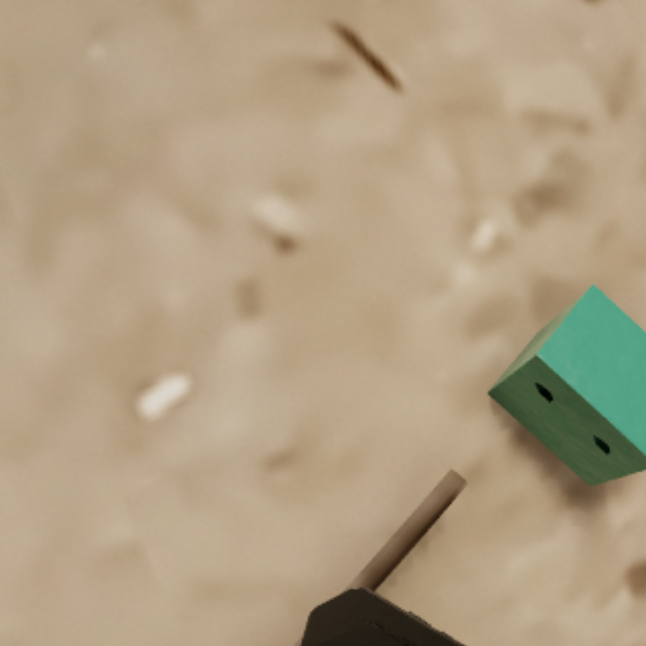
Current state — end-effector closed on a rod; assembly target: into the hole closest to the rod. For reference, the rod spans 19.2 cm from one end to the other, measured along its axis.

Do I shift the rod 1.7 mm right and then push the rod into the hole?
Not yet. Tilt the rod's rear end 5° toward the camera, pivoting on its leading end. Then make that move, and guide it straight in.
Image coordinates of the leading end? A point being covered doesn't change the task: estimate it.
(461, 477)
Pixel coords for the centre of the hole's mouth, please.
(543, 391)
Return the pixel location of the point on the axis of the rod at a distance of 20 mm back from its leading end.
(388, 560)
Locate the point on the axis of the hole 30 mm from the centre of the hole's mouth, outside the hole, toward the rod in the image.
(446, 509)
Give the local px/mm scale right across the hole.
5.2
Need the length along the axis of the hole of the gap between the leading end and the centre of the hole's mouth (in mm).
23.6 mm
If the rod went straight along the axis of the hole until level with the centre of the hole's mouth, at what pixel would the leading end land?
(537, 386)
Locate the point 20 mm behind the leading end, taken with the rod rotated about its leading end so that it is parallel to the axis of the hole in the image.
(389, 560)
